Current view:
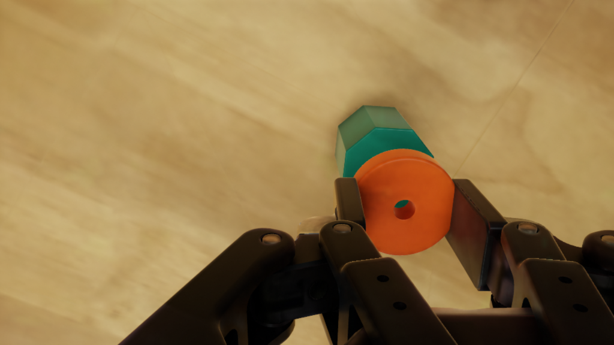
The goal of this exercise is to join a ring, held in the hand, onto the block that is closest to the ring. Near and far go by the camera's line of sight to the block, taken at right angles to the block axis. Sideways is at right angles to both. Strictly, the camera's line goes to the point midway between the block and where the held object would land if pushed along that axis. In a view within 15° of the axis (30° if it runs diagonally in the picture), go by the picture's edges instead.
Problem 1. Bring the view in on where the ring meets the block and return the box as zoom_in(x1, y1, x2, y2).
zoom_in(260, 50, 490, 280)
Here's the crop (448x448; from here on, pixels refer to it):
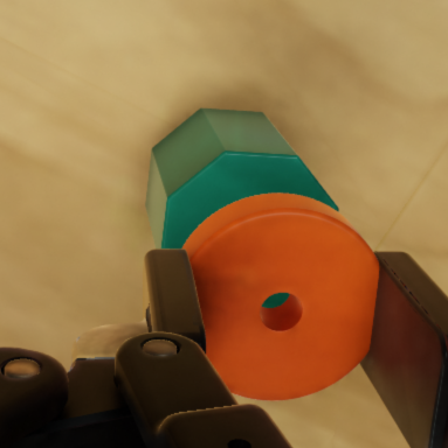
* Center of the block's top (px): [248, 237]
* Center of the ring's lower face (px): [270, 287]
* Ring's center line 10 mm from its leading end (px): [280, 310]
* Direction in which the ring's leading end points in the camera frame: [-0.01, -0.35, 0.94]
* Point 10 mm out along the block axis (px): [257, 255]
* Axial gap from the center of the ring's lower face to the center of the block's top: 30.9 mm
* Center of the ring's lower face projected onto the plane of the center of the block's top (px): [240, 226]
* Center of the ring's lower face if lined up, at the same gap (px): [279, 299]
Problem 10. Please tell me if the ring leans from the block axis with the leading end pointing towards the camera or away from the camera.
Away
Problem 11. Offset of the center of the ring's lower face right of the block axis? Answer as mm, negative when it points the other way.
-0.6
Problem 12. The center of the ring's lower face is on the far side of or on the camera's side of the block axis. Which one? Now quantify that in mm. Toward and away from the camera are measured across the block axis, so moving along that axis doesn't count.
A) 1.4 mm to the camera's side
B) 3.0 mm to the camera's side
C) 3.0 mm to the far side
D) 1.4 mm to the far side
B
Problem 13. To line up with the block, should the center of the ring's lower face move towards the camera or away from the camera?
Away
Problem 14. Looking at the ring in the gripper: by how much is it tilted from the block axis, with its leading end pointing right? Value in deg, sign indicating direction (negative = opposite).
1
